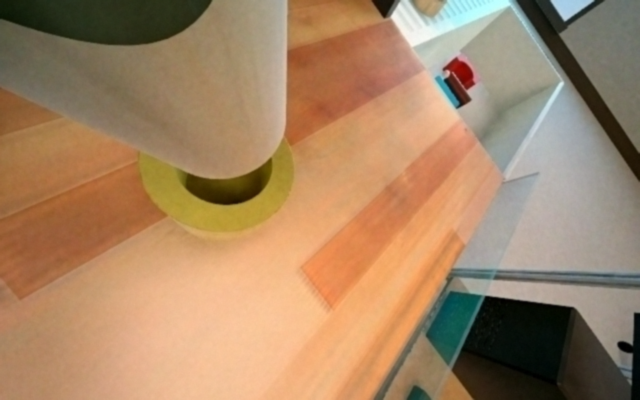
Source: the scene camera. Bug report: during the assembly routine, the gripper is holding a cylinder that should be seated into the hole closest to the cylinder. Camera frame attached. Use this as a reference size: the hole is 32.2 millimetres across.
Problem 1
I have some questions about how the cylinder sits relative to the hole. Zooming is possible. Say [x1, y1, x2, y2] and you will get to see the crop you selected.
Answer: [30, 0, 390, 360]
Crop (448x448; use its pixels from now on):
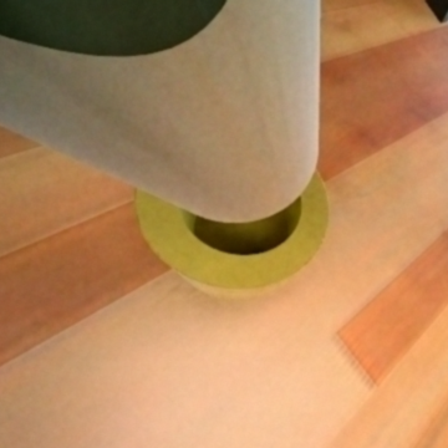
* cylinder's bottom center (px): (236, 143)
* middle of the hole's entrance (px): (244, 199)
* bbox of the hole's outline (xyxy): [177, 149, 301, 254]
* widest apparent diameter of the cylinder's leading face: 173 px
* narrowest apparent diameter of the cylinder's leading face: 156 px
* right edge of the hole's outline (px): (301, 203)
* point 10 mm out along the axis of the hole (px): (245, 183)
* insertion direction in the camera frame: [-0.39, 0.25, 0.89]
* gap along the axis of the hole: 31 mm
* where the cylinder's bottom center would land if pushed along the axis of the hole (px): (238, 208)
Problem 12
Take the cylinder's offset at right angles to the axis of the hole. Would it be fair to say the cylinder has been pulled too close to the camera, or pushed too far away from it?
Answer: pulled
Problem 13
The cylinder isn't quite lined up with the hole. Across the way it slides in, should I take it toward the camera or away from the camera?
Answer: away
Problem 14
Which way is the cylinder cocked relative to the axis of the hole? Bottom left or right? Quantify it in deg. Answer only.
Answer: 15 deg right
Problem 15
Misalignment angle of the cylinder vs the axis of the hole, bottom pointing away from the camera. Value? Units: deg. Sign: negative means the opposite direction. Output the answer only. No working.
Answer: 10
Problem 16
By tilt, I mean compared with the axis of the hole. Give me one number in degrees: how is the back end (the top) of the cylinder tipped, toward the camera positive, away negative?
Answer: +10°
